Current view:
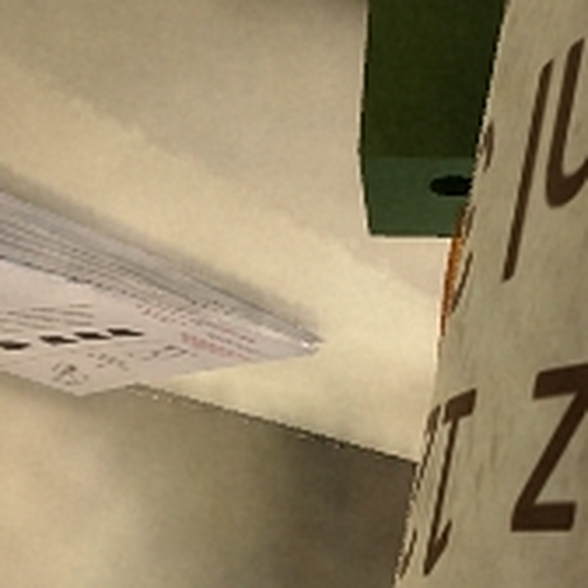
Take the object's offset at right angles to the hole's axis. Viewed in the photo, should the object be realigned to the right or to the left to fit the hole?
Left
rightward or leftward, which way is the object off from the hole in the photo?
rightward
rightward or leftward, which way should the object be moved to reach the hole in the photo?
leftward
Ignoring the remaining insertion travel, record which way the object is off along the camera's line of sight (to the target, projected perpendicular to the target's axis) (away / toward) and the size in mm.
Away, 1.8 mm
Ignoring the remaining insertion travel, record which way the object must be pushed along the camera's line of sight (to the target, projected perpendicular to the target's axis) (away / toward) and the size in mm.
Toward, 1.8 mm
